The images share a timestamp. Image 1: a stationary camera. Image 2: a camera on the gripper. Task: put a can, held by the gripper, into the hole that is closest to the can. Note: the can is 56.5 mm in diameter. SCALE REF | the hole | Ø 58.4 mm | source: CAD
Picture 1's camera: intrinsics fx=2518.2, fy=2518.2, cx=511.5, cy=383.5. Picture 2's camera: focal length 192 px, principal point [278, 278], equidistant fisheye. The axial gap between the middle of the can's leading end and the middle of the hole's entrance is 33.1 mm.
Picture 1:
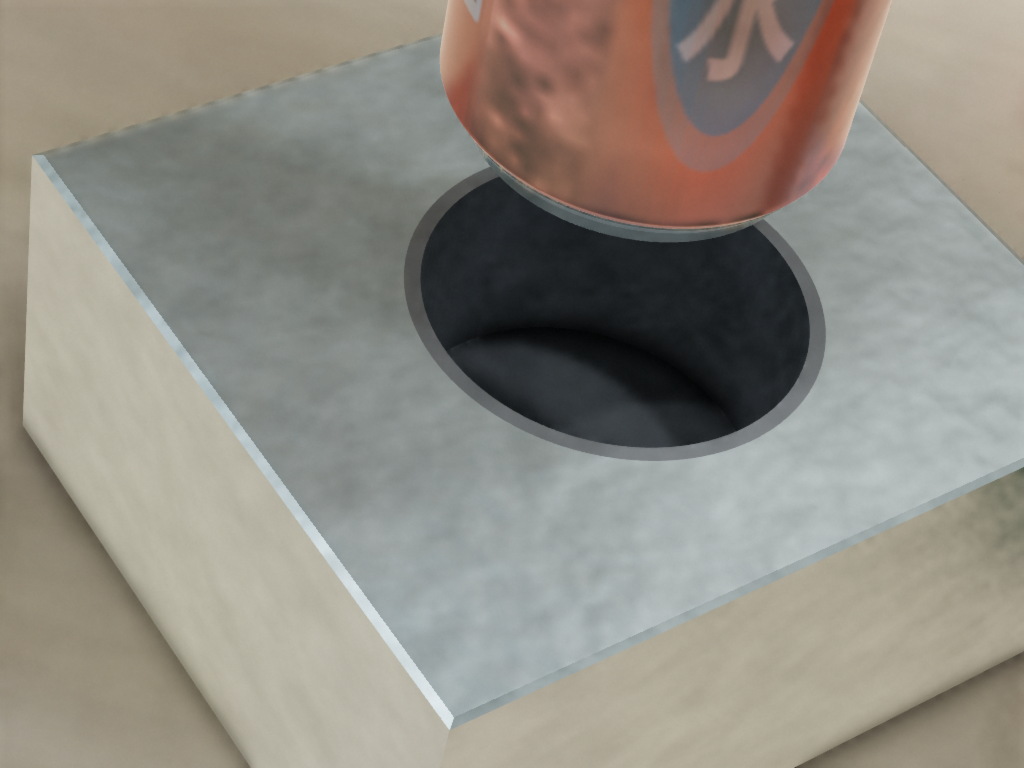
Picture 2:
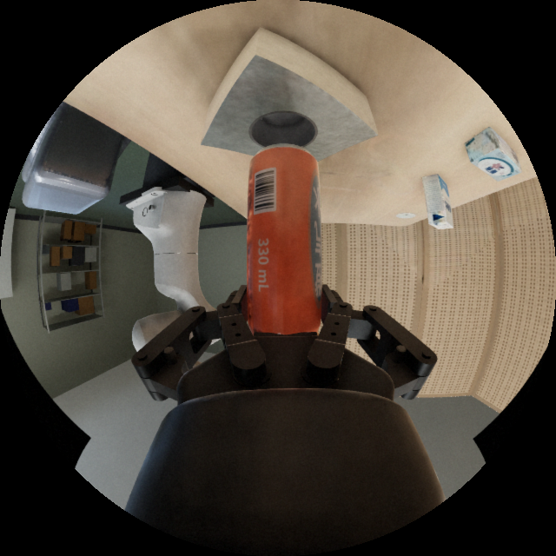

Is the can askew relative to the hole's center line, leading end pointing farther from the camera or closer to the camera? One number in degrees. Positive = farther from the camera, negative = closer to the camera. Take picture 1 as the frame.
0

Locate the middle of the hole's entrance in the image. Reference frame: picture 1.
[616, 297]

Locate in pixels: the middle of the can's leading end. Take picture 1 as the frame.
[635, 122]

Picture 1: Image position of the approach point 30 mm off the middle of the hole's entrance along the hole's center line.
[658, 147]

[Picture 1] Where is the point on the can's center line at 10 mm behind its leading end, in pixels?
[649, 67]

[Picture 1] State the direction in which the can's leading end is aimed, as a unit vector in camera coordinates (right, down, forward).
[-0.15, 0.67, 0.72]

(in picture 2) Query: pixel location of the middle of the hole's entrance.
[283, 133]

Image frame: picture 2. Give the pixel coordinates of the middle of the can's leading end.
[283, 159]

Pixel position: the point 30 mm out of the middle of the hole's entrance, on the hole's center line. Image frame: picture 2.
[283, 158]

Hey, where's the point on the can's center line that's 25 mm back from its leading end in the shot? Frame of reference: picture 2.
[283, 184]

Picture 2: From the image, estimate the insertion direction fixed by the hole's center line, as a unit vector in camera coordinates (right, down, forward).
[-0.01, -1.00, -0.07]

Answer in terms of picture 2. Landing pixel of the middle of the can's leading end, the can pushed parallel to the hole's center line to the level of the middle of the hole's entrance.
[282, 130]

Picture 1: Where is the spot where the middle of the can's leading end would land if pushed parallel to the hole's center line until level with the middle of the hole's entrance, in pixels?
[590, 290]

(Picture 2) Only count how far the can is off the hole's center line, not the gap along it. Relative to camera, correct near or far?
Far

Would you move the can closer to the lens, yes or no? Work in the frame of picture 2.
No
